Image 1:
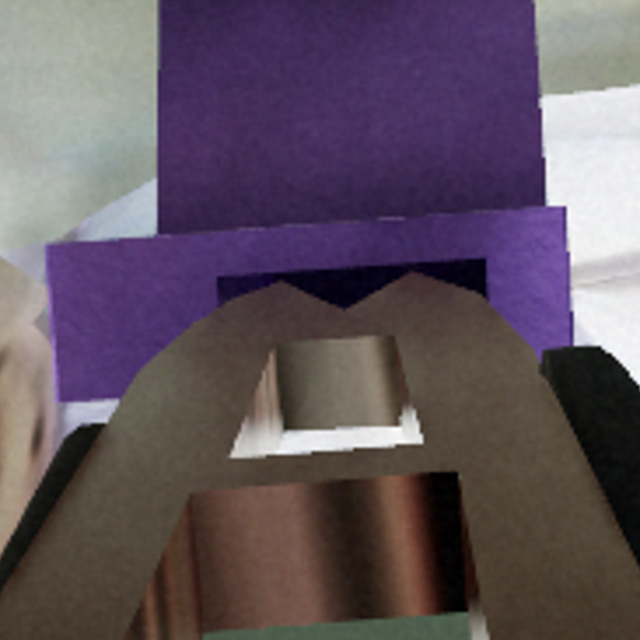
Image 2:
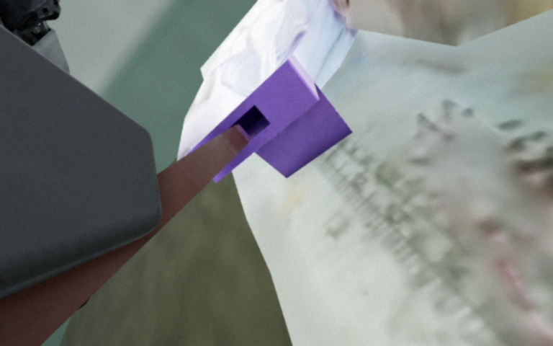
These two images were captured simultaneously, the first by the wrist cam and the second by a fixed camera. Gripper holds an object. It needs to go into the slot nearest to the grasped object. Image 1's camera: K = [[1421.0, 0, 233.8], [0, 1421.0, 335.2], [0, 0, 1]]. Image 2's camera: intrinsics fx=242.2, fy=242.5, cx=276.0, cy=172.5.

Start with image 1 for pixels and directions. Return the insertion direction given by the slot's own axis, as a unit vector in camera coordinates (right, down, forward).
[0.18, -0.06, 0.98]
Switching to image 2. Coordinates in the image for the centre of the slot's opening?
[236, 137]
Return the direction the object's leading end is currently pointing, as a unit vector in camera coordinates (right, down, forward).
[0.23, -0.43, 0.87]
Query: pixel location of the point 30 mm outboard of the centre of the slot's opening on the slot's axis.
[203, 182]
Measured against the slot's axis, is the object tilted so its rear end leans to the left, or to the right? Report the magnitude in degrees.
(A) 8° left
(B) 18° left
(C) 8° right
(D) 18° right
A
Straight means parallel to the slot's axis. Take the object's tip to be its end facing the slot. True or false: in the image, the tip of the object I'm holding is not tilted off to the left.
True
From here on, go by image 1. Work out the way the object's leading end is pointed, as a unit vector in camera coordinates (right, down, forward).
[0.09, -0.16, 0.98]
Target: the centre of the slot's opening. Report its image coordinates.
[351, 310]
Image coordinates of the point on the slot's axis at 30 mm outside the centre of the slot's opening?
[306, 327]
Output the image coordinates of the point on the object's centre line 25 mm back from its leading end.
[343, 361]
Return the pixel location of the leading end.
[347, 309]
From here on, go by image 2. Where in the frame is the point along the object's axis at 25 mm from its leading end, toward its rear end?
[192, 175]
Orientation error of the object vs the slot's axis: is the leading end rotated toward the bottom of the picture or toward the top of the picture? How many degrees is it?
2° down
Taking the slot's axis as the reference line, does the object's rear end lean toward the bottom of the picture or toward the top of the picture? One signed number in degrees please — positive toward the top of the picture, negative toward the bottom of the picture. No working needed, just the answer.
2
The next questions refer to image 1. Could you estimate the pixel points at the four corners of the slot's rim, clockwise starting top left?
[216, 276], [485, 257], [491, 345], [222, 360]
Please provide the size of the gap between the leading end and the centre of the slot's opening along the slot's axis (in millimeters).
3.5
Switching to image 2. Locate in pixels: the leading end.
[234, 141]
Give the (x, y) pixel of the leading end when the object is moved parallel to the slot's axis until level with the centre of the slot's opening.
[236, 137]
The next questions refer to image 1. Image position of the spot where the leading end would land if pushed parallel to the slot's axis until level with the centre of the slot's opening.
[351, 307]
